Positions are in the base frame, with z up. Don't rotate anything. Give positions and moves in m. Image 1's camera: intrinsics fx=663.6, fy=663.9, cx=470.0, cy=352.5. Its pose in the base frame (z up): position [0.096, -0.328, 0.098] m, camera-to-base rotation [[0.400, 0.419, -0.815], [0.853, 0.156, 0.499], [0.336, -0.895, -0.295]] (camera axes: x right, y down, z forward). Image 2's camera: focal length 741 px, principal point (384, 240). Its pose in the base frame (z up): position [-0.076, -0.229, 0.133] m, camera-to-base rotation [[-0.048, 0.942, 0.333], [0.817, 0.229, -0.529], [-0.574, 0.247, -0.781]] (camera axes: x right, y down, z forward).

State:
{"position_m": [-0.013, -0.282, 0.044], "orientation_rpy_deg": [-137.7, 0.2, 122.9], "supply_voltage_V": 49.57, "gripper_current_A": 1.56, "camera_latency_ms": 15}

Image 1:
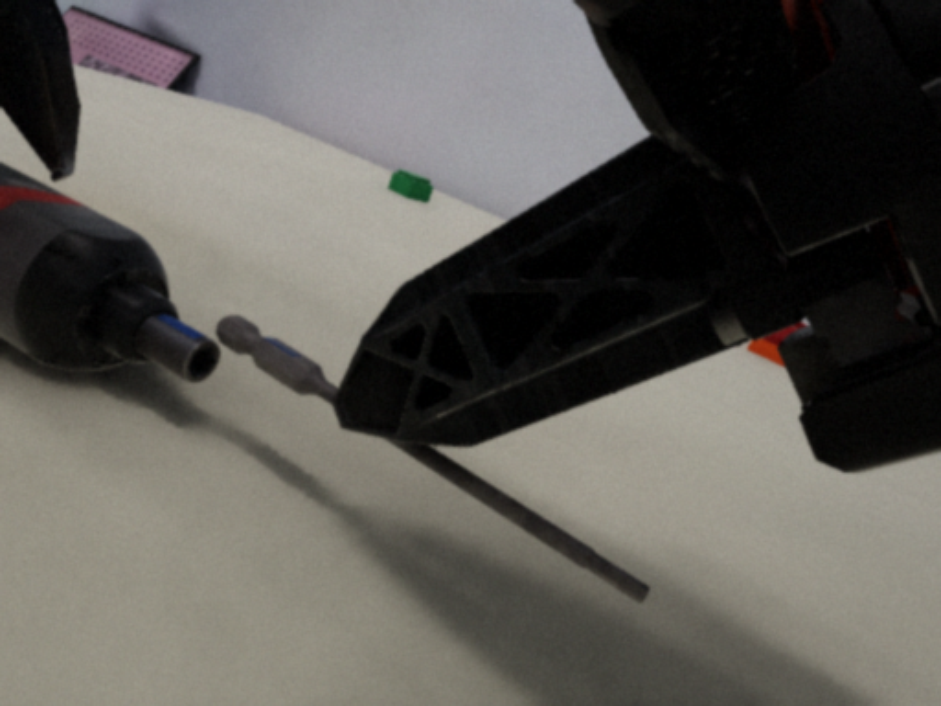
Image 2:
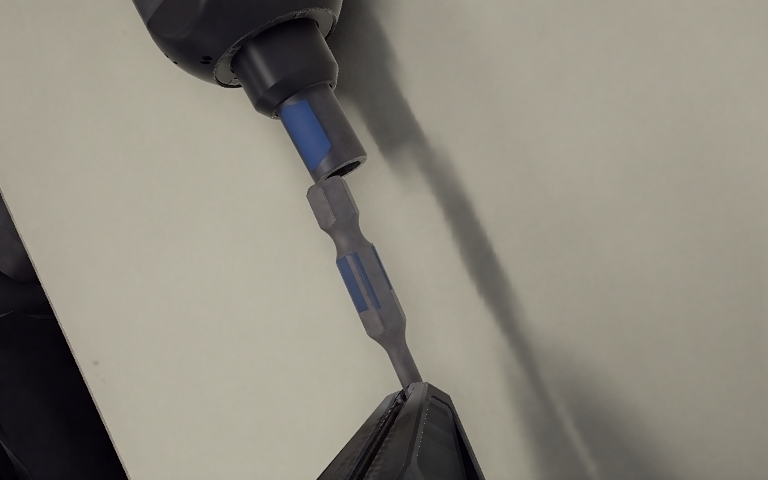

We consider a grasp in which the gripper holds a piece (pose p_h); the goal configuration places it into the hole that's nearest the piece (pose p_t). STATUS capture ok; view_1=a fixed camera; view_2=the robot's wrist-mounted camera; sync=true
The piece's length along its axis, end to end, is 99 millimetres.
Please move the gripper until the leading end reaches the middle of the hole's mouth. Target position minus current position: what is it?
[0.000, -0.003, -0.009]
